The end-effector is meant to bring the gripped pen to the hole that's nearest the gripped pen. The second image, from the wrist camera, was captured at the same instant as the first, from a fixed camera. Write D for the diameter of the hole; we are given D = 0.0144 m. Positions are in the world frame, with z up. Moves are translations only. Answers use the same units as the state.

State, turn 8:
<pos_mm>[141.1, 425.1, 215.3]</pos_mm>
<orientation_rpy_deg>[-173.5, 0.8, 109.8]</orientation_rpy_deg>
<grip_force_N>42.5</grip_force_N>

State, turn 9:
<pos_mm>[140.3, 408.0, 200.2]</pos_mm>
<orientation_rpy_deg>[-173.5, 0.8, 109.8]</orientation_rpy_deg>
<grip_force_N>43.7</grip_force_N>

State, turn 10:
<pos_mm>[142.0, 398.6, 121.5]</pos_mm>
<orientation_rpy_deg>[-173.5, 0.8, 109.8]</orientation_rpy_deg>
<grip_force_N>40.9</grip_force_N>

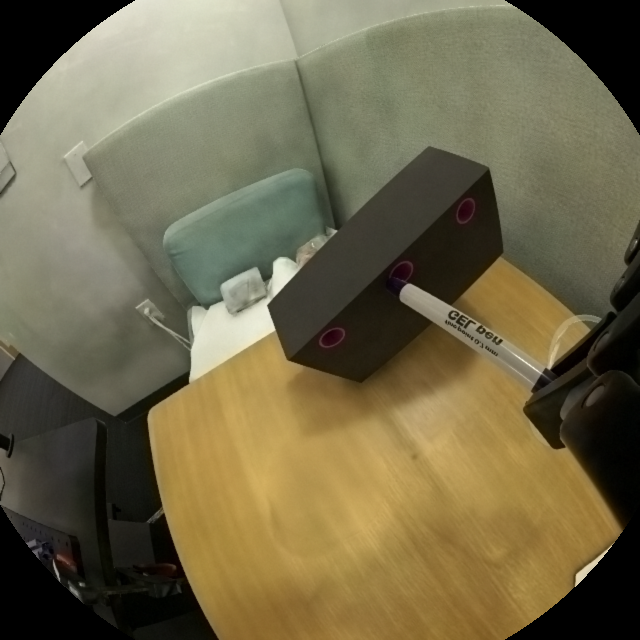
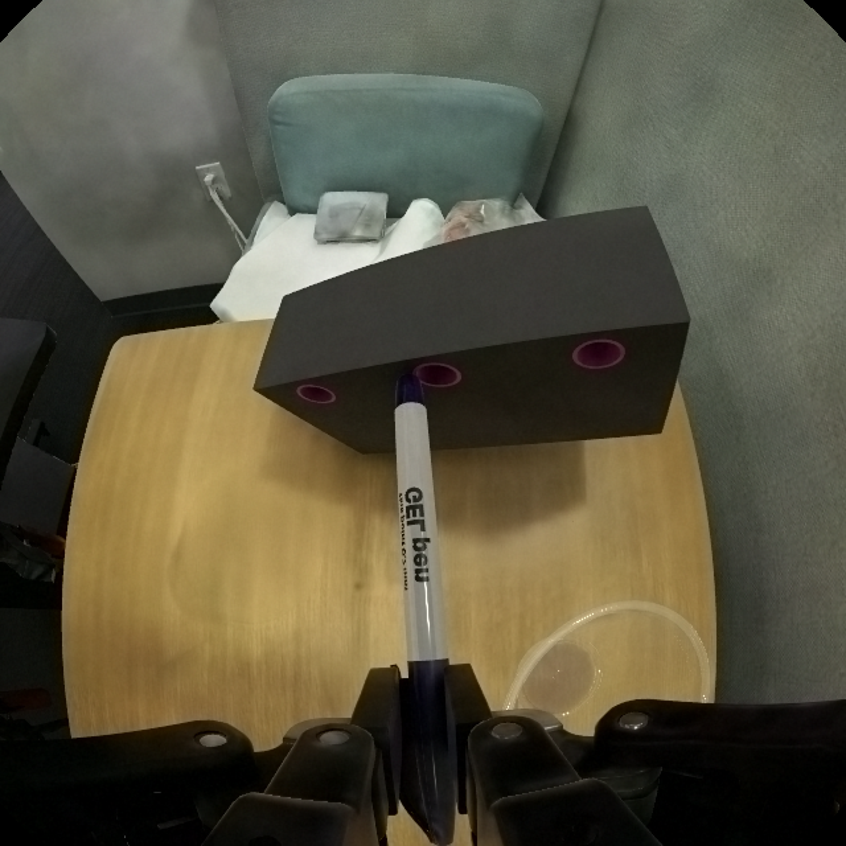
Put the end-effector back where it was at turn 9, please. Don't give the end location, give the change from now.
[-1.7, 9.4, 78.7]
